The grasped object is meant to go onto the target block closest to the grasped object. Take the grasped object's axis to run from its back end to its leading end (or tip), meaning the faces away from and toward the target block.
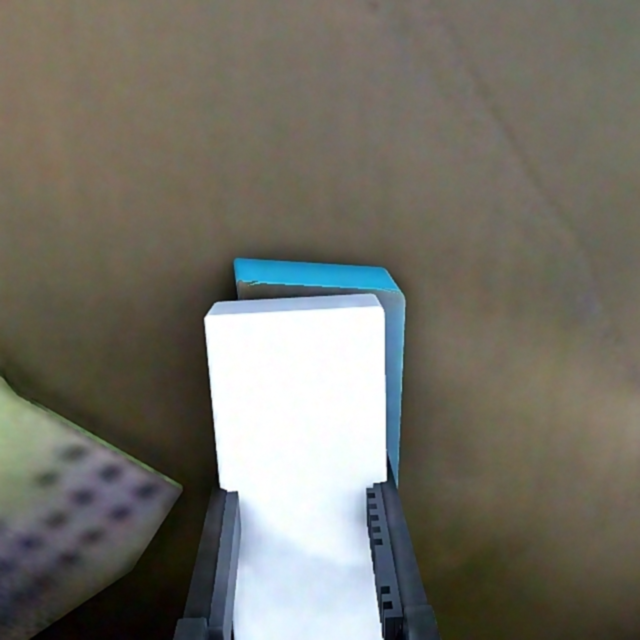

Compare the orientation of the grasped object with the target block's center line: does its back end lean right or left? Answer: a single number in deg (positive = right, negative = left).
-5
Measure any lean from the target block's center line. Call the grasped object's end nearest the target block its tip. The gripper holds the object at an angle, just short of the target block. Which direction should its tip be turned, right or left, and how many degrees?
Left, 5 degrees
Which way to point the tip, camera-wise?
Toward the camera.
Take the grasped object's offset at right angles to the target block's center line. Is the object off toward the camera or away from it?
toward
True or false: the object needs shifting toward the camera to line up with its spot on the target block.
False
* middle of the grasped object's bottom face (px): (305, 470)
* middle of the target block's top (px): (328, 434)
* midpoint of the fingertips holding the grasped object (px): (304, 474)
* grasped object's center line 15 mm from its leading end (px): (305, 495)
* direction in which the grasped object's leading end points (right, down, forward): [-0.02, -0.22, 0.97]
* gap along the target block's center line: 17 mm
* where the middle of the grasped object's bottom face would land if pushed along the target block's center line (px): (297, 436)
